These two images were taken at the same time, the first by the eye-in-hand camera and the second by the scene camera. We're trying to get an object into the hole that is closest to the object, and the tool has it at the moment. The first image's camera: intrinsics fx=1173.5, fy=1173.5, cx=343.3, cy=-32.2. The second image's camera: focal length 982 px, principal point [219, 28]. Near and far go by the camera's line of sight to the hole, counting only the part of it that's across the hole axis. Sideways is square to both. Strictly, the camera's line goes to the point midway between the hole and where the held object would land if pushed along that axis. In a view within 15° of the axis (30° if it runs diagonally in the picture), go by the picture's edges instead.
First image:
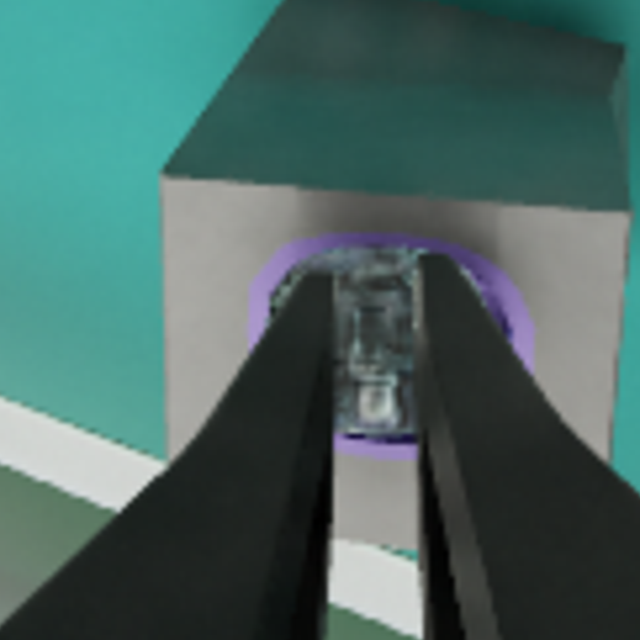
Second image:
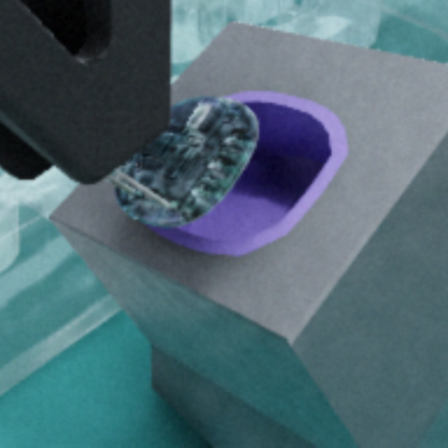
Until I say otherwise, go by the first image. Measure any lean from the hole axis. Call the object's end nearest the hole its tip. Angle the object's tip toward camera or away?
toward
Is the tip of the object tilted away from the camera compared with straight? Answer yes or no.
yes
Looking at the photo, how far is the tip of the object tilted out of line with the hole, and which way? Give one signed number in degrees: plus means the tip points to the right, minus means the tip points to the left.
-5°
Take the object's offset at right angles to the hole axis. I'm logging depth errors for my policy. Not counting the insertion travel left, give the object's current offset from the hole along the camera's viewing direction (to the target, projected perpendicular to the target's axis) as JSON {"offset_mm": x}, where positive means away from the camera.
{"offset_mm": -6.2}
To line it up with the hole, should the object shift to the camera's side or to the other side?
the other side
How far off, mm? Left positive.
1.3 mm
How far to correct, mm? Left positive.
-1.3 mm
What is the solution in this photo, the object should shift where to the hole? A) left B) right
B
